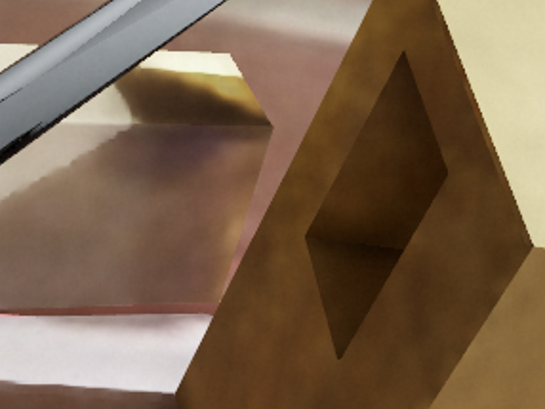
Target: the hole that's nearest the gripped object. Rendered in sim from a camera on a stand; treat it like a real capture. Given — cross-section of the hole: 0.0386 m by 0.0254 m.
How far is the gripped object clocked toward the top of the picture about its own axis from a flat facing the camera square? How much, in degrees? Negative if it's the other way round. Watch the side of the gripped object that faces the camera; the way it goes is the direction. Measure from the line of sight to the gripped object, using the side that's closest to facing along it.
-35.1

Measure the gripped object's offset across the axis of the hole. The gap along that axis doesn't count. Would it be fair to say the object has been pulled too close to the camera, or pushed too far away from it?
pushed

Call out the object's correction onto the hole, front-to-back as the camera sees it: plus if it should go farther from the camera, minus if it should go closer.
-28 mm

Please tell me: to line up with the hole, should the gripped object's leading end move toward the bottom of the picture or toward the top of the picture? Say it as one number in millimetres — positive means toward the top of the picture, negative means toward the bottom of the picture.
-1

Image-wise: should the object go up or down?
Down

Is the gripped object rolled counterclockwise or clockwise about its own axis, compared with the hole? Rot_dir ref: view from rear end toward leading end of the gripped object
Counterclockwise

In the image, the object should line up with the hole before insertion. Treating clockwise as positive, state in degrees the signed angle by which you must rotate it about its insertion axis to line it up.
+9.5°

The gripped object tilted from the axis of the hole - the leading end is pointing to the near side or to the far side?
Far side
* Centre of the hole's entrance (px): (370, 207)
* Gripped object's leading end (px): (225, 180)
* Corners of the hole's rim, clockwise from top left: (404, 48), (448, 173), (338, 363), (304, 236)
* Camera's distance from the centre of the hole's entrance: 24.2 cm
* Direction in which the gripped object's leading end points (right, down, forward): [0.87, 0.02, 0.50]
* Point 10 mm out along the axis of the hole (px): (306, 198)
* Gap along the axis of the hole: 12 mm
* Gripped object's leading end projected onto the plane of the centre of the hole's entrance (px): (296, 190)
